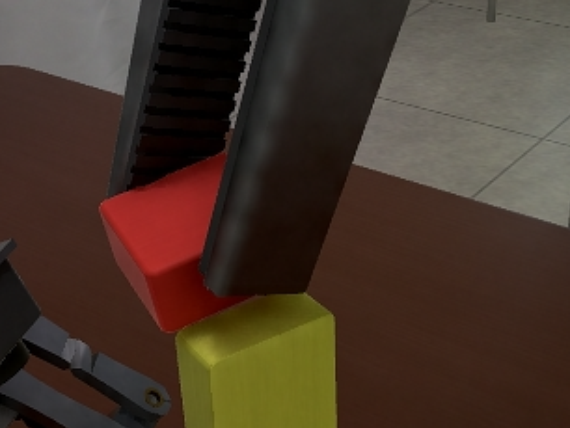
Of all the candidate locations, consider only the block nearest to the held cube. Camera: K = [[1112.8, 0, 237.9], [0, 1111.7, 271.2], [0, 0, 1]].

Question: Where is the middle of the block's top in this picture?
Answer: (255,320)
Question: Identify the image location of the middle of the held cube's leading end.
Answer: (205,268)
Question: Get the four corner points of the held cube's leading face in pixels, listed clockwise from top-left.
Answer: (113,261), (241,207), (304,277), (165,339)
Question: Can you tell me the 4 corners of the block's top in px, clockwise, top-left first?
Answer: (174,328), (296,280), (335,311), (209,363)
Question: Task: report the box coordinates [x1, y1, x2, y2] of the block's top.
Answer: [174, 280, 335, 363]
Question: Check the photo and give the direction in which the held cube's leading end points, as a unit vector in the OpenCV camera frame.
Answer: [0.18, 0.77, 0.61]
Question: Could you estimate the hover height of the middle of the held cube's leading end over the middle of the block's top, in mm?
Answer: 3 mm
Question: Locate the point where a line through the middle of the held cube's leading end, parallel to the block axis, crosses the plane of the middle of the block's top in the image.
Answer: (206,281)
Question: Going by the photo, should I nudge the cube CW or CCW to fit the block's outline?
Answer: Nudge it 8° CCW.
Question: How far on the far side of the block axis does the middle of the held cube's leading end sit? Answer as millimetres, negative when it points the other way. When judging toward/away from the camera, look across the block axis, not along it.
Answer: 15
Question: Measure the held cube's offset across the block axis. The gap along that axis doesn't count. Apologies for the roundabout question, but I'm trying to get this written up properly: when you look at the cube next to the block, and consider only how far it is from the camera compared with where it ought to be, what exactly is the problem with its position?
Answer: It's too far from the camera
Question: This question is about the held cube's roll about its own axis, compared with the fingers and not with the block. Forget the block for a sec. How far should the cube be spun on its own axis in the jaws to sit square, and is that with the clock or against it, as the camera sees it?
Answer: 7 degrees against the clock
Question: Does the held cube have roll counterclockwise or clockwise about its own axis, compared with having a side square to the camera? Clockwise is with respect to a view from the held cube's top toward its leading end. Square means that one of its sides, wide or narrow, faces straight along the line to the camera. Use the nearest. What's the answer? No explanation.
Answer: Counterclockwise
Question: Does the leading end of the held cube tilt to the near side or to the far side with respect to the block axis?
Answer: Far side
